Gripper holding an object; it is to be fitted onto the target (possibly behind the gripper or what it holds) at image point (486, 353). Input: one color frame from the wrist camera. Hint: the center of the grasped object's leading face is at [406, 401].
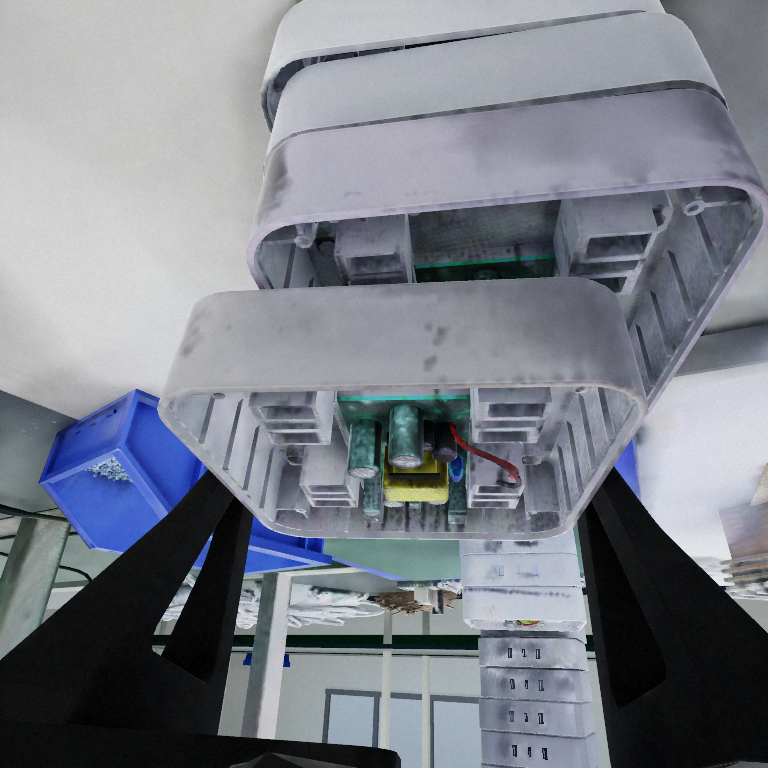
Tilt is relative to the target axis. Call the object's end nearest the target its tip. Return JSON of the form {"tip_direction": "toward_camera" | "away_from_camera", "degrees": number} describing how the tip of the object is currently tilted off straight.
{"tip_direction": "away_from_camera", "degrees": 3}
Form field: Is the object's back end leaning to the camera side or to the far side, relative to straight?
The back end leans 3° to the camera side.
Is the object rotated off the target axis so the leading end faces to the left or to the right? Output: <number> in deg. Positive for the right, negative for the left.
0
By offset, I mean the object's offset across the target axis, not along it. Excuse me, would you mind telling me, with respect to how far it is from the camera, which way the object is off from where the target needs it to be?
Too far from the camera
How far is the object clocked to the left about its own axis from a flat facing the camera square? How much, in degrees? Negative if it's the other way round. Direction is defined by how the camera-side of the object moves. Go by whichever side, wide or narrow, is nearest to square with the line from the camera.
+5
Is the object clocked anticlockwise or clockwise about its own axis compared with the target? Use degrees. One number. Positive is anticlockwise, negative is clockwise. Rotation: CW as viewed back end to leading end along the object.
-3
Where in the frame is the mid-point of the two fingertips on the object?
[410, 449]
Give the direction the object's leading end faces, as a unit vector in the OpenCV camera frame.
[0.04, -0.85, 0.53]
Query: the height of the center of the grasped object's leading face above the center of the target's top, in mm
3.1 mm
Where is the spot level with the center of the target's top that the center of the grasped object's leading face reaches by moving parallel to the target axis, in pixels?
[406, 391]
